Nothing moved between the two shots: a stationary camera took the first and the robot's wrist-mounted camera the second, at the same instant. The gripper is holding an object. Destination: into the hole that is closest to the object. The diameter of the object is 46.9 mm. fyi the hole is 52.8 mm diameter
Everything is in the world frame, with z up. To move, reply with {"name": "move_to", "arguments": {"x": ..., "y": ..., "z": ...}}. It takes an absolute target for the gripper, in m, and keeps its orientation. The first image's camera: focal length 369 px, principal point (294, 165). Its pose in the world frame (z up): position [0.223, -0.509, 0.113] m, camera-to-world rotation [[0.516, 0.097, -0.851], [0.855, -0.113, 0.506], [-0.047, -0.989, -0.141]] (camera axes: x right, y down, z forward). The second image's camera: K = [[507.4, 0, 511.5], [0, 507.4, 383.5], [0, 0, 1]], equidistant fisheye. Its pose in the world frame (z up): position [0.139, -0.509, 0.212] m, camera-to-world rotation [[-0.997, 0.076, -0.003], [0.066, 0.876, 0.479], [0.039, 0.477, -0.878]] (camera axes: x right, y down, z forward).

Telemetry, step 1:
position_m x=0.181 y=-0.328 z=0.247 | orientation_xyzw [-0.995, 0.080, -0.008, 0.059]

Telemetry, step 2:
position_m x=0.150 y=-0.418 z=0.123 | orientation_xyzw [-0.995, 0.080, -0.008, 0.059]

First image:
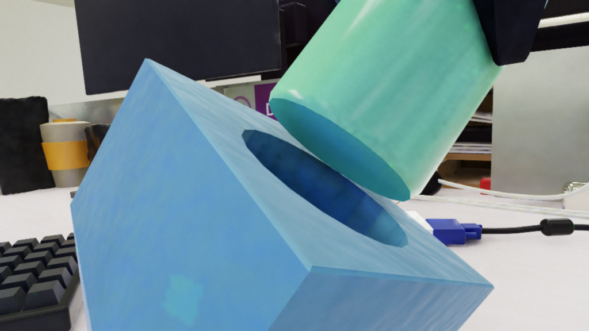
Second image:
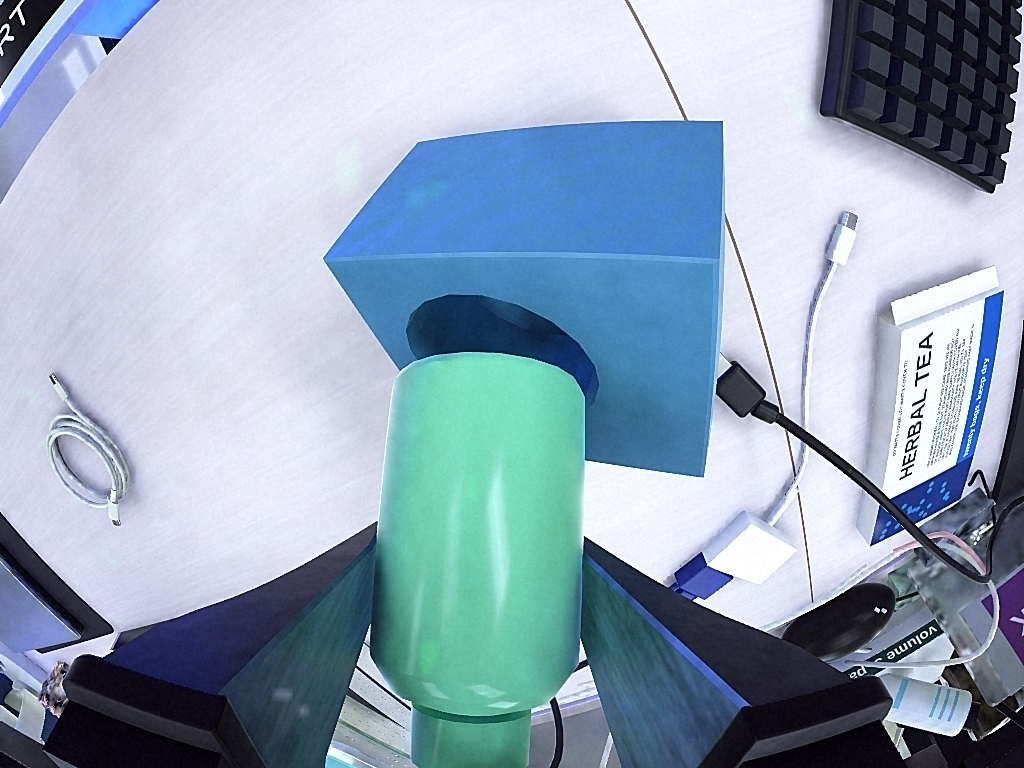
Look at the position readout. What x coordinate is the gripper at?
0.150 m
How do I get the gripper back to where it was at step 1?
{"name": "move_to", "arguments": {"x": 0.181, "y": -0.328, "z": 0.247}}
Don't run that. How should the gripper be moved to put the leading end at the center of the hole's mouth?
{"name": "move_to", "arguments": {"x": 0.147, "y": -0.420, "z": 0.115}}
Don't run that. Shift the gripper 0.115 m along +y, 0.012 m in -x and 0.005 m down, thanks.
{"name": "move_to", "arguments": {"x": 0.138, "y": -0.303, "z": 0.118}}
